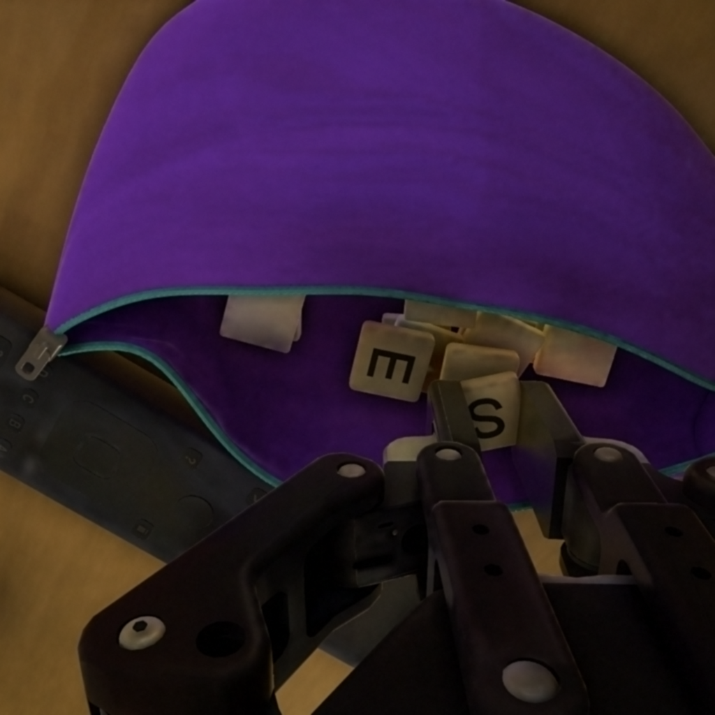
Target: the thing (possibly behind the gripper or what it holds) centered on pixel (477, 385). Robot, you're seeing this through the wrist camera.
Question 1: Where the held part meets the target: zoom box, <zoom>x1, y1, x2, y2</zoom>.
<zoom>380, 310, 550, 480</zoom>
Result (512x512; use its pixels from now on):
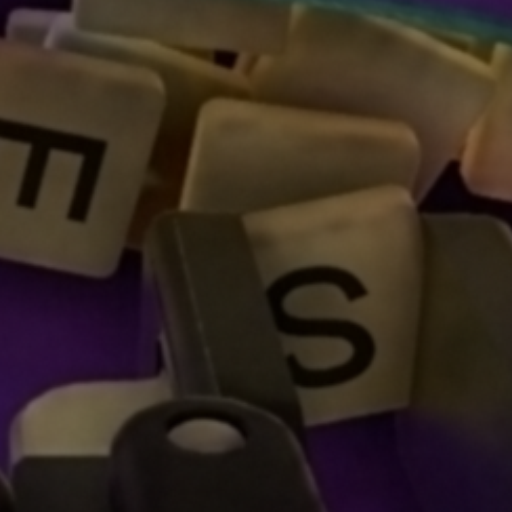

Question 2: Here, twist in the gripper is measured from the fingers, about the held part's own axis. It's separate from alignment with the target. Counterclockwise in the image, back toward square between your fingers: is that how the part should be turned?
No

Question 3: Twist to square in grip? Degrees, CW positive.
+14.1°

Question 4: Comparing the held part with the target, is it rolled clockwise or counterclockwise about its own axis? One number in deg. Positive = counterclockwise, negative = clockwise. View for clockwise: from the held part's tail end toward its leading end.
21.0

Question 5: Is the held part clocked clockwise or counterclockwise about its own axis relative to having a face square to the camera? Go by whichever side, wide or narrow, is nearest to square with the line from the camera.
clockwise

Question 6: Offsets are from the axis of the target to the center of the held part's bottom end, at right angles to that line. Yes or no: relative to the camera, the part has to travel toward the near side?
Yes

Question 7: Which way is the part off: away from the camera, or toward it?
away
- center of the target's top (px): [294, 229]
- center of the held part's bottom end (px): [311, 300]
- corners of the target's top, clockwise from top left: [206, 115], [427, 144], [377, 337], [165, 309]
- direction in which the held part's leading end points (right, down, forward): [0.01, -0.40, 0.91]
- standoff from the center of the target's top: 6.8 mm
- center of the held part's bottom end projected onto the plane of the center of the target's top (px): [300, 261]
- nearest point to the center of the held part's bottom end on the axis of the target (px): [304, 267]
